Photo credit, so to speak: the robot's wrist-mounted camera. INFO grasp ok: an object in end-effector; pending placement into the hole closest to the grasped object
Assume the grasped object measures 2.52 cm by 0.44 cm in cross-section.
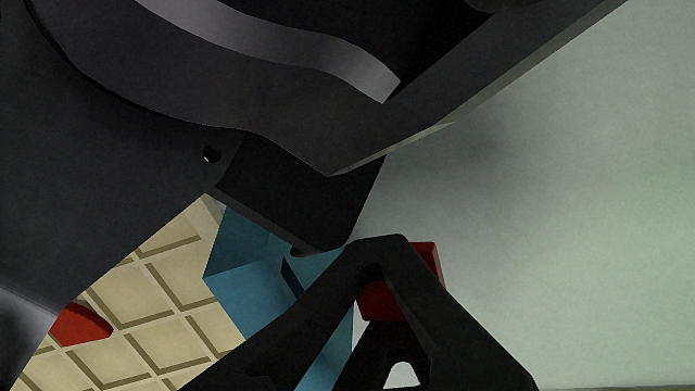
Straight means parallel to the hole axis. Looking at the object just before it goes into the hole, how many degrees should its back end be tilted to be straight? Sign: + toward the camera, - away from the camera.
-6°

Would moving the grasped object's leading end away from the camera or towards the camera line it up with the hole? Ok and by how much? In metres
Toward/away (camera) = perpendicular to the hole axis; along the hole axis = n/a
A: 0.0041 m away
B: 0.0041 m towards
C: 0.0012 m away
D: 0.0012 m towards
A

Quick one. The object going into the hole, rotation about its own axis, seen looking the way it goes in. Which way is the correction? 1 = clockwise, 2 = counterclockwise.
2

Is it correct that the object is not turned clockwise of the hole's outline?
No

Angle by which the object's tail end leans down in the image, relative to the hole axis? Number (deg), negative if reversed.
15
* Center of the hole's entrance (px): (303, 298)
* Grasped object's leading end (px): (353, 283)
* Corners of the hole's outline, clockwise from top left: (283, 256), (324, 322), (322, 340), (280, 272)
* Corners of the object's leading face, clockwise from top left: (344, 243), (366, 311), (362, 322), (339, 254)
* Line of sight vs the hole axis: 69 degrees
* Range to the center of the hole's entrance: 19.3 cm
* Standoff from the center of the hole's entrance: 0.0172 m
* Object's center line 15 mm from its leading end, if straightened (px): (404, 269)
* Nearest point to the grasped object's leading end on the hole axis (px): (357, 283)
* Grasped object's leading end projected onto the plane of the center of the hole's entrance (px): (298, 300)
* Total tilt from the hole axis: 16 degrees
